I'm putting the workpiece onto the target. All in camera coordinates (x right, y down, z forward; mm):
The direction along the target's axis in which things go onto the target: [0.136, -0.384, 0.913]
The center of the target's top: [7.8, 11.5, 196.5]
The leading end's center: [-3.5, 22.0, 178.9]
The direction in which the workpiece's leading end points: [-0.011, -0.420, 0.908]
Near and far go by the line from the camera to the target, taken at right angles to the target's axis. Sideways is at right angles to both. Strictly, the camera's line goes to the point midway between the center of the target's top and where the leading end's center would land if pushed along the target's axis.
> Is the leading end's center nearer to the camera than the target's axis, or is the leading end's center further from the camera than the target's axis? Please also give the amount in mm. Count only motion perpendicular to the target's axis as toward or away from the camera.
Further, 4.7 mm
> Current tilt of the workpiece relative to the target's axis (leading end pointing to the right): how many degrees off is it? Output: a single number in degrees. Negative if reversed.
-9
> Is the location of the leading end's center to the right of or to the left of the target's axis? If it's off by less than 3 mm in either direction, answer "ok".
Left
